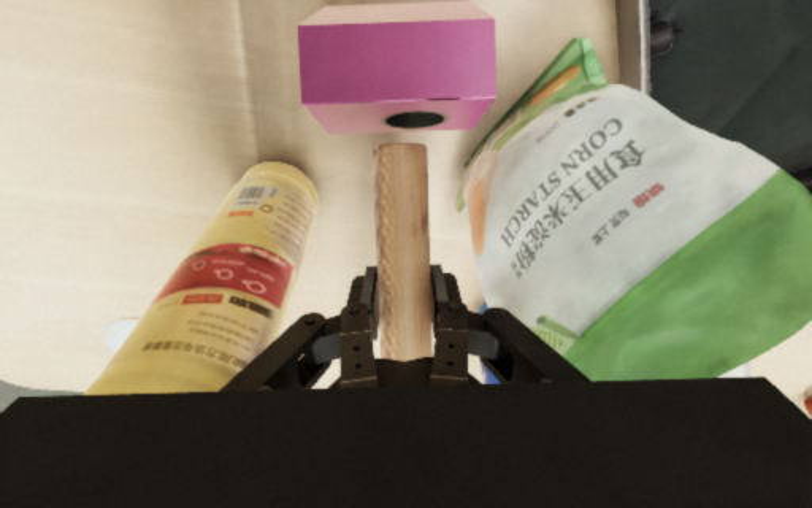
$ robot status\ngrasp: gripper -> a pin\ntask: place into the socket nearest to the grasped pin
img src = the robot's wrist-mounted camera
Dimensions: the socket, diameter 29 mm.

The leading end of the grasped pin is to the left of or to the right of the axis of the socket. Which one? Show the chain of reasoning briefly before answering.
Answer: Leading end at (399, 146), socket at (414, 120)
Gap along the axis ≈ 12.4 mm
Pushed straight in, it lands at (398, 120)
Its miss has a component of 16.1 px to the left
Scale that way ≈ 2.03 px/mm
Offset = 16.1 / 2.03 = 7.9 mm
Final answer: left
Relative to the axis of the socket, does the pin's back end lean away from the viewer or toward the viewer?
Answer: away
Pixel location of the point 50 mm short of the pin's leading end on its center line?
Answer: (402, 246)
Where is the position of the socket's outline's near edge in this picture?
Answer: (414, 111)
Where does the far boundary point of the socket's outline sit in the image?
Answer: (414, 128)
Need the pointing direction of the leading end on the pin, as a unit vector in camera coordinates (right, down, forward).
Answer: [-0.03, -0.99, -0.14]
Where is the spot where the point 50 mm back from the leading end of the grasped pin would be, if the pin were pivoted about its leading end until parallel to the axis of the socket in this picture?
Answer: (403, 247)
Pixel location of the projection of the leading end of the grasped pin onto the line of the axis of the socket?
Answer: (415, 146)
